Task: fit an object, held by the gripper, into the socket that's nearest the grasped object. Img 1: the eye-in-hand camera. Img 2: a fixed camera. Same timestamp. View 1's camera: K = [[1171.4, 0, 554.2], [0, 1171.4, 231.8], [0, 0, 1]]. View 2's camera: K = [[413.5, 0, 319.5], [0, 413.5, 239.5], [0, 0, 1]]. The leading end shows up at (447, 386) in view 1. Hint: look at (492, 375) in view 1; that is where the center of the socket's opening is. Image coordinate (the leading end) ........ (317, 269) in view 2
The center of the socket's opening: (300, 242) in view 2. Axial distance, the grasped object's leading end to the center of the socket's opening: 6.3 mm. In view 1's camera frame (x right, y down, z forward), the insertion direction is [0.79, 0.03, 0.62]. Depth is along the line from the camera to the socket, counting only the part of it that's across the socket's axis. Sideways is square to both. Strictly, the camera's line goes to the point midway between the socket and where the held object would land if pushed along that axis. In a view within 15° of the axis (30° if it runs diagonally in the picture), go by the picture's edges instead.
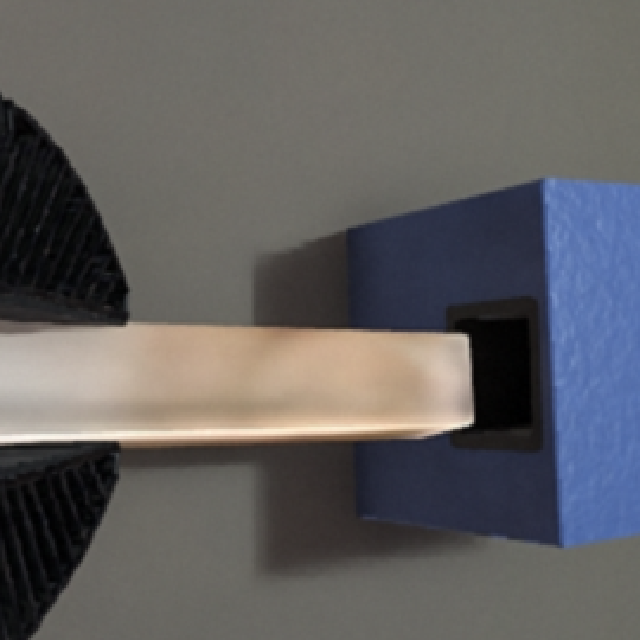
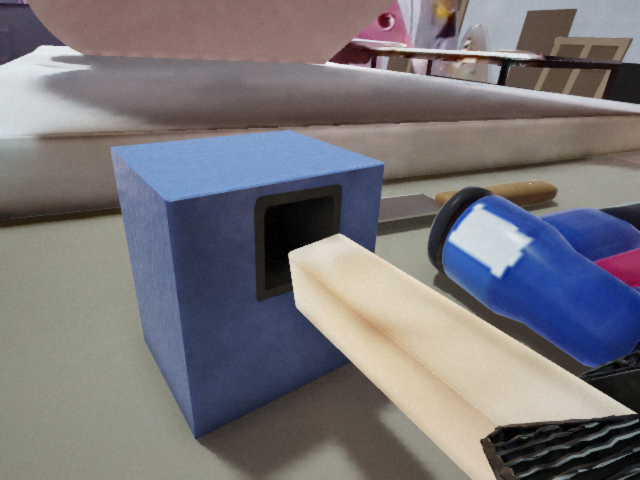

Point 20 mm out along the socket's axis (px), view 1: (403, 380)
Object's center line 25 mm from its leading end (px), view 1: (332, 386)
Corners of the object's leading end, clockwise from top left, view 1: (418, 352), (471, 332), (478, 424), (424, 438)
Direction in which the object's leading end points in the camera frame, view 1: [0.79, 0.08, 0.61]
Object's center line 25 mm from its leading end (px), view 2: (372, 314)
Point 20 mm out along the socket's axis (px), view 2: (343, 271)
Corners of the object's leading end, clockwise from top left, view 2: (286, 251), (339, 229), (343, 284), (294, 308)
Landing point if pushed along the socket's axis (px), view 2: (304, 260)
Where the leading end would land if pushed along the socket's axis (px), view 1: (473, 384)
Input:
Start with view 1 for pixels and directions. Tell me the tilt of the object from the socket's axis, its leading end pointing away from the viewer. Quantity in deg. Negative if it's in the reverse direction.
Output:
0
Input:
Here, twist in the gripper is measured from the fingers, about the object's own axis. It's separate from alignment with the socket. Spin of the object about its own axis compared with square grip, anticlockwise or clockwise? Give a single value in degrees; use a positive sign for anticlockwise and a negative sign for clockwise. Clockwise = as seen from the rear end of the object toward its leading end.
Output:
+10
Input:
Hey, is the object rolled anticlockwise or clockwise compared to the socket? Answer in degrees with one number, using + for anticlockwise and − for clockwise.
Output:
+9
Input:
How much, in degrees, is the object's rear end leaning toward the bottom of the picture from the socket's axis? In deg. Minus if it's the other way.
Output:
-3
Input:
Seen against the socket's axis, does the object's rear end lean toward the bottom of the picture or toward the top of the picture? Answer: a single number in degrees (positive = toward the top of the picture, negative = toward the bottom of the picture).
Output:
+3
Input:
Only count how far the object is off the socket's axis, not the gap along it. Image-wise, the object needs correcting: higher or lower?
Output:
Higher
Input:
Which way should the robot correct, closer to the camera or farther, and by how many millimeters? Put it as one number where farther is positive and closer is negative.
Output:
-6.5 mm
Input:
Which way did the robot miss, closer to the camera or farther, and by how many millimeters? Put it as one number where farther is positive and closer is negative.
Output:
+6.5 mm
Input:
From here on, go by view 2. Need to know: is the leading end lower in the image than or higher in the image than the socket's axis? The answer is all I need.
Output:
Lower
